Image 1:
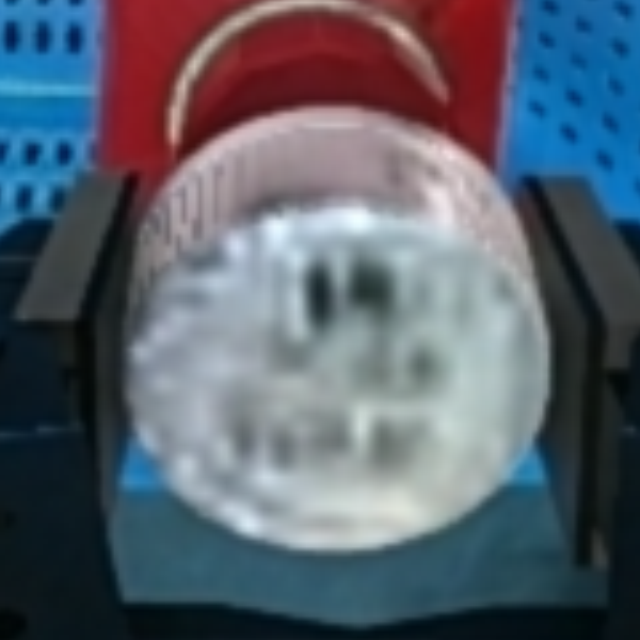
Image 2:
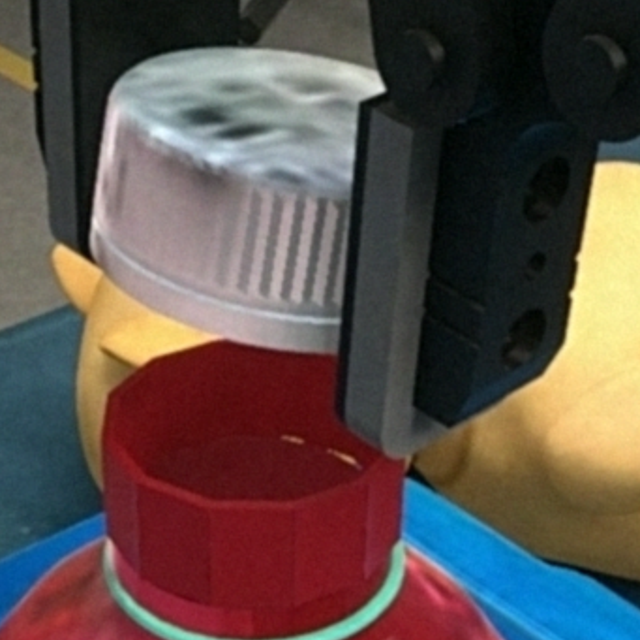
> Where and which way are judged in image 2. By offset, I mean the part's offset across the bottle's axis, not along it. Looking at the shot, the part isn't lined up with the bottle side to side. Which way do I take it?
Left
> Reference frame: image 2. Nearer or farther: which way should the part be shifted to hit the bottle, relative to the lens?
Nearer
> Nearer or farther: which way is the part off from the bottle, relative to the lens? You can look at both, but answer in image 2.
Farther
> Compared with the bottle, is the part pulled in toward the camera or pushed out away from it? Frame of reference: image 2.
Pushed out
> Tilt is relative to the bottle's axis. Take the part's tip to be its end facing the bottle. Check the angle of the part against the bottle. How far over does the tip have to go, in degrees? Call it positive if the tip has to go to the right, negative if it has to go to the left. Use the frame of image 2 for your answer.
+8°
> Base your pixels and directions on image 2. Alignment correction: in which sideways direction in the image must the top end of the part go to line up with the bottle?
Left
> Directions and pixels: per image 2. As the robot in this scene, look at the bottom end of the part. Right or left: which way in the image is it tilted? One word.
left
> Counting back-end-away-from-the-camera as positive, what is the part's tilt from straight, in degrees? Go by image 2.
5 degrees
